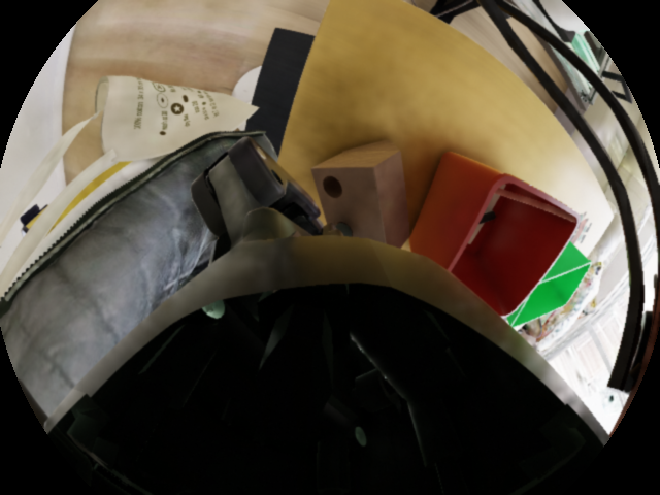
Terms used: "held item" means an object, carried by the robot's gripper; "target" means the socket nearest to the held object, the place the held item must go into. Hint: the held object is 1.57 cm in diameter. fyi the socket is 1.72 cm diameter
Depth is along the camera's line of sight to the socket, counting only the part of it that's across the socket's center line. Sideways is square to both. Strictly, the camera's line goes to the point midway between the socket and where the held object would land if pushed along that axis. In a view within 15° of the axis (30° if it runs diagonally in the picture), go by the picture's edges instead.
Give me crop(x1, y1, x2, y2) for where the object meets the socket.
crop(290, 180, 400, 290)
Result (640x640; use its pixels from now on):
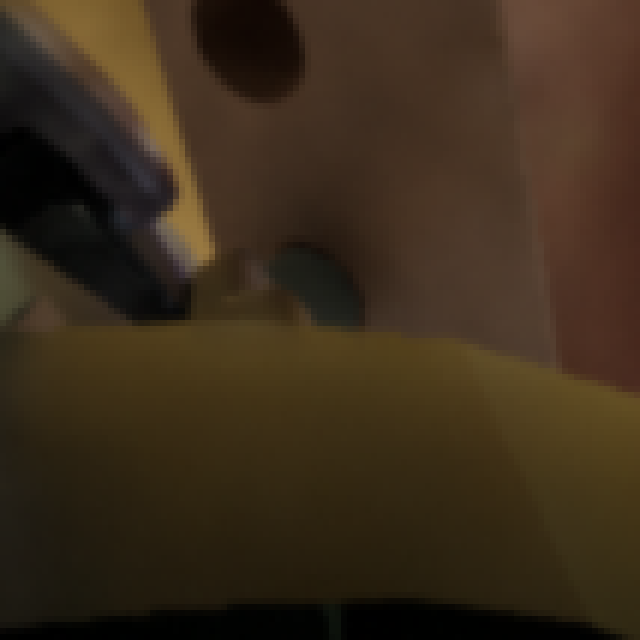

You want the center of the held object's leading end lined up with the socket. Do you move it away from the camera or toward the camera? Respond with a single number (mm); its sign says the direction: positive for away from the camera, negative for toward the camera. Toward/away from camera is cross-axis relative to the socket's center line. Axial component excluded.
1.6
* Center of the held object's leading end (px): (315,294)
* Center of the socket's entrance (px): (313,295)
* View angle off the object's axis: 46°
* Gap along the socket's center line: 0.9 mm
